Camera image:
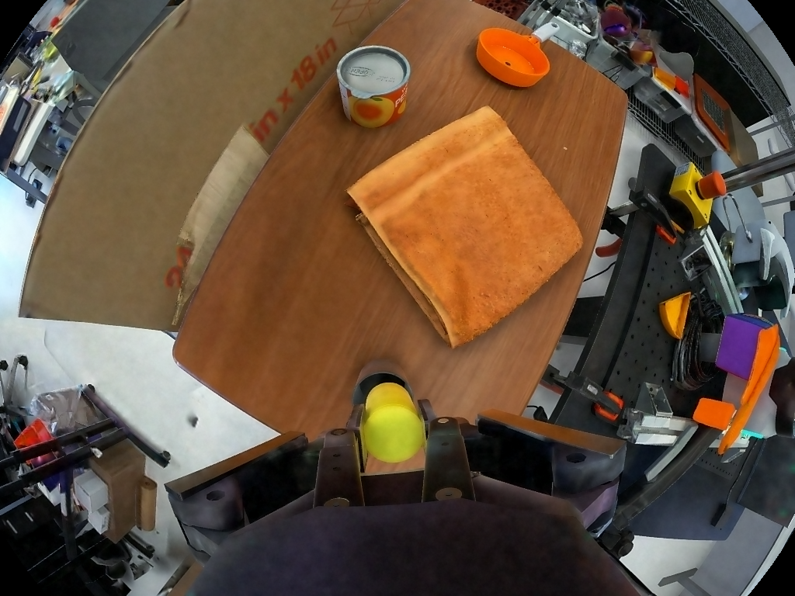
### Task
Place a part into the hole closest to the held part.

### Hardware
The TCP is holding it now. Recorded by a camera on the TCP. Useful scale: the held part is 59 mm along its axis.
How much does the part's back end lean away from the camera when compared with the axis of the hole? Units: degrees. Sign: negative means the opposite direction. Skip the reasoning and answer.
-2
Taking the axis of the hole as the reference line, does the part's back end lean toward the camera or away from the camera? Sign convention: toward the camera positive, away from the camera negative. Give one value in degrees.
2
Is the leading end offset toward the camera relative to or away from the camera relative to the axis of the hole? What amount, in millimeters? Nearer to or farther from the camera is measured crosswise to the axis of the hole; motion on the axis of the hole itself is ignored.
Toward, 2.6 mm
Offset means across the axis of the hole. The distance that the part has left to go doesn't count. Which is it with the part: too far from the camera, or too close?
Too close to the camera, 2.6 mm.
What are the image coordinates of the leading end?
(388, 404)
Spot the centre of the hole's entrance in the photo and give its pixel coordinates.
(382, 401)
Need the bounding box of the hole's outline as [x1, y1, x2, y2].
[353, 373, 412, 428]
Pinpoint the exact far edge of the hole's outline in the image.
(384, 428)
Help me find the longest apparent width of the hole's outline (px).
59 px
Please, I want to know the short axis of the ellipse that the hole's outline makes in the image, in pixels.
55 px
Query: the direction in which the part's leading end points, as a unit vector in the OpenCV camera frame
[-0.07, 0.07, 1.00]
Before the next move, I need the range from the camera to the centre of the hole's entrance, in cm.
22.6 cm
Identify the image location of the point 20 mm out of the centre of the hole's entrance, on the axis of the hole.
(383, 410)
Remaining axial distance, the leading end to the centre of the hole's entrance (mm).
Can't tell exactly from this far: about 8 to 32 mm. A closer look would help.
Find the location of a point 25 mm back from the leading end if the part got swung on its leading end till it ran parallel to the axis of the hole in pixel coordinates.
(389, 416)
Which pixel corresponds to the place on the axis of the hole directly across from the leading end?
(383, 408)
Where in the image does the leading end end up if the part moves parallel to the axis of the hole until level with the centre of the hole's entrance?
(388, 397)
